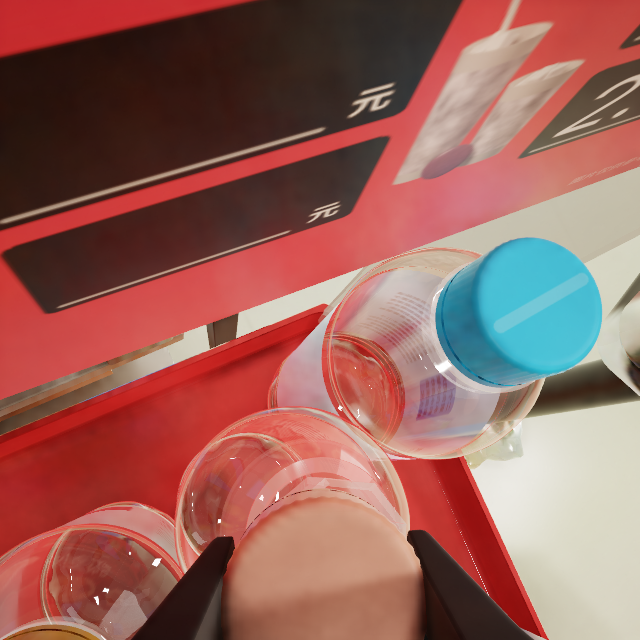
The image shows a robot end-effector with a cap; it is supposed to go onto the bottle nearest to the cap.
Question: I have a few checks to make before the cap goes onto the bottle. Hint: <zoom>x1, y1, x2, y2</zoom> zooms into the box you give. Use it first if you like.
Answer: <zoom>120, 320, 440, 640</zoom>
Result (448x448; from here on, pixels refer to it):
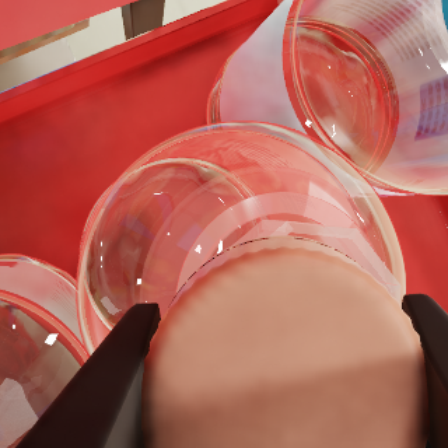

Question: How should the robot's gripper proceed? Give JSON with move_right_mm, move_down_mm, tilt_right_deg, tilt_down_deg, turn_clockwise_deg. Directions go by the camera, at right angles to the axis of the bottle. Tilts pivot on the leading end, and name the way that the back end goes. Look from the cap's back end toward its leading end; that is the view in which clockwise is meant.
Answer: {"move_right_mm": 5.6, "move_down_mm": -4.7, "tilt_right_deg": 10, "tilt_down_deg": -1, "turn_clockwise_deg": 0}

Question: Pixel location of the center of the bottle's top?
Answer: x=314, y=315

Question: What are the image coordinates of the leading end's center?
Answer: x=280, y=364

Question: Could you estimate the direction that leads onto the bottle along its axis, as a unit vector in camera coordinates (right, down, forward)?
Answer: [-0.20, 0.22, 0.96]

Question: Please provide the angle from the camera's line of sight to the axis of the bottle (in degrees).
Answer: 15°

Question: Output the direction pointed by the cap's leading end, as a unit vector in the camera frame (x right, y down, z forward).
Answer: [-0.03, 0.20, 0.98]

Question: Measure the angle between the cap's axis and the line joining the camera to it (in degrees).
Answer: 10°

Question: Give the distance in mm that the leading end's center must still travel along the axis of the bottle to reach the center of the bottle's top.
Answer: Hard to tell from nearly end-on: probably 0 to 12 mm. A look from the side would help.
